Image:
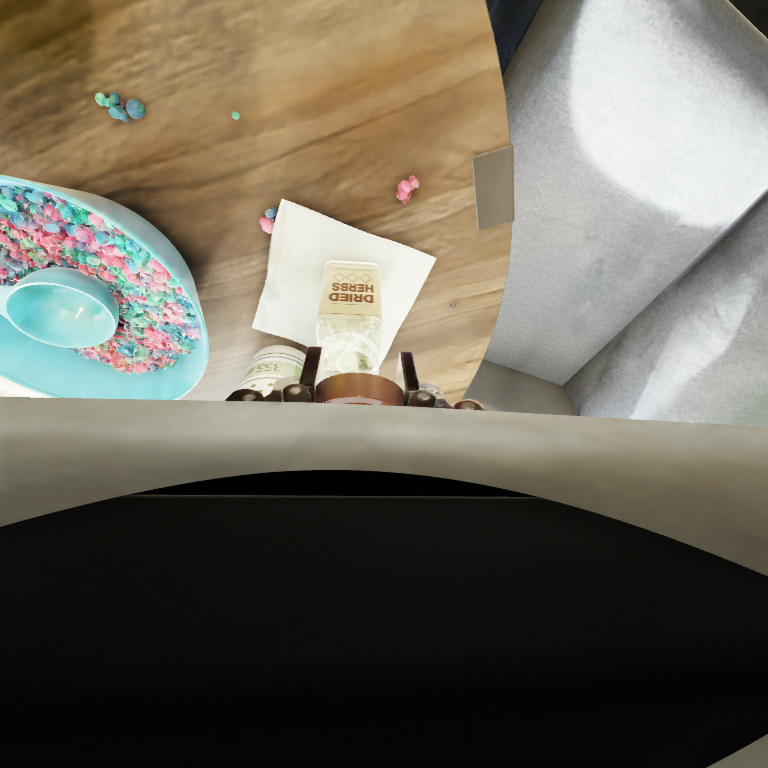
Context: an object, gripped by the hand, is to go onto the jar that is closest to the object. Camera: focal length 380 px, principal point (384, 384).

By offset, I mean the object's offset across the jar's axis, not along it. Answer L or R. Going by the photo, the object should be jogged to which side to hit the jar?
L

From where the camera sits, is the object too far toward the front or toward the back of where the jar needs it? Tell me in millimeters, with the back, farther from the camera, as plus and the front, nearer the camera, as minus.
-19.2 mm

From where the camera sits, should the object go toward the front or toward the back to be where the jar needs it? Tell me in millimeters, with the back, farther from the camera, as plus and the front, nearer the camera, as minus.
+19.2 mm

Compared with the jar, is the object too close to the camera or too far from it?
Too close

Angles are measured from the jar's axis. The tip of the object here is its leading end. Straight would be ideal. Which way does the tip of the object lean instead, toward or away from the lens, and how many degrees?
Toward the lens, 15°
